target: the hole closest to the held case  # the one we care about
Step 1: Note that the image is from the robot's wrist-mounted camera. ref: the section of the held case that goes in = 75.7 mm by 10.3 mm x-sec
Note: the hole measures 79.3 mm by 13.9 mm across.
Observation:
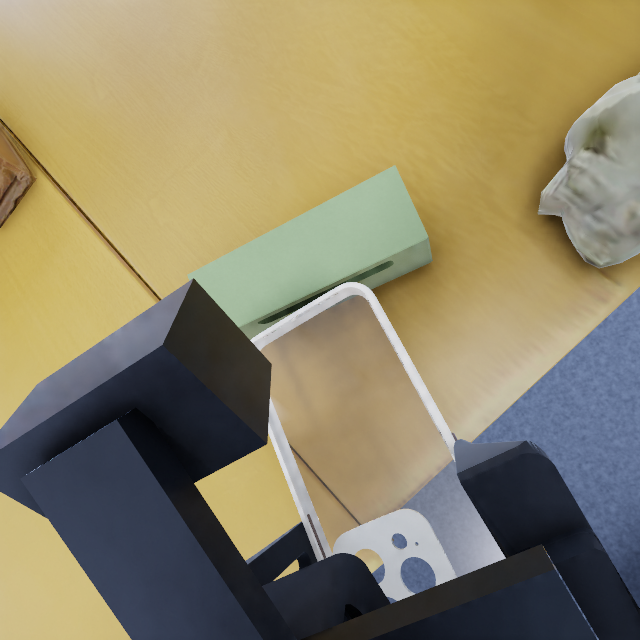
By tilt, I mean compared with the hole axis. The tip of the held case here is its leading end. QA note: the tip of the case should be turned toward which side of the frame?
Right

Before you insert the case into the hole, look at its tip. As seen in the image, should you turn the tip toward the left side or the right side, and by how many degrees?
The right side, 4 degrees

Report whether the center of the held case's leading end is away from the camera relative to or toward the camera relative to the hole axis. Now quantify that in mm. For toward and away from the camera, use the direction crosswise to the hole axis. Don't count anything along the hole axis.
Can't tell exactly from this view: somewhere between 19 mm toward and 8 mm toward. A closer look or another angle would help.

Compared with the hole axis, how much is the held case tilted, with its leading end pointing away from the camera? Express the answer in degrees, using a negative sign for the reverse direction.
11

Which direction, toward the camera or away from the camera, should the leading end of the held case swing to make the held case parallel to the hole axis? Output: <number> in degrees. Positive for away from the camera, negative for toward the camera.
-11

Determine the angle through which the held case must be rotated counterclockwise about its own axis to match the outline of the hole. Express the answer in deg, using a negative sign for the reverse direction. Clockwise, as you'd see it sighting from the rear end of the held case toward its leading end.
0

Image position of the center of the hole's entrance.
(324, 294)

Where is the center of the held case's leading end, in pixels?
(298, 312)

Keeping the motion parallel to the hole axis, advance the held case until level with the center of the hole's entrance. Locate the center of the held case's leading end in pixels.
(293, 301)
